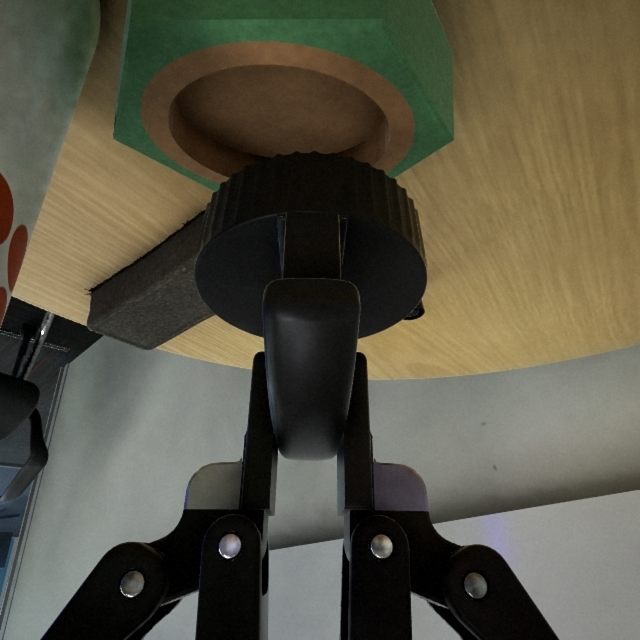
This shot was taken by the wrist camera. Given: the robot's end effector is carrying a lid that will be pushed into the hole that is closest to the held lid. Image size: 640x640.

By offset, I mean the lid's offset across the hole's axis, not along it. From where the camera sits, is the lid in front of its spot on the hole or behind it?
behind

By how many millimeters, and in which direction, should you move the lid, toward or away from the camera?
2.4 mm toward the camera

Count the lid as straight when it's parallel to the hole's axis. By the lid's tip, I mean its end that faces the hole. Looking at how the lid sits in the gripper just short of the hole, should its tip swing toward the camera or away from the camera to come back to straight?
Its tip should swing 22° toward the camera.

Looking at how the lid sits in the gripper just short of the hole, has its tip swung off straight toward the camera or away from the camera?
Its tip has swung 22° away from the camera.

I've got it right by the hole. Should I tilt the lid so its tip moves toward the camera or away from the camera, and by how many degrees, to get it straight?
Tip toward the camera, 22°

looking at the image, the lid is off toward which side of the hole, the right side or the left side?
the right side
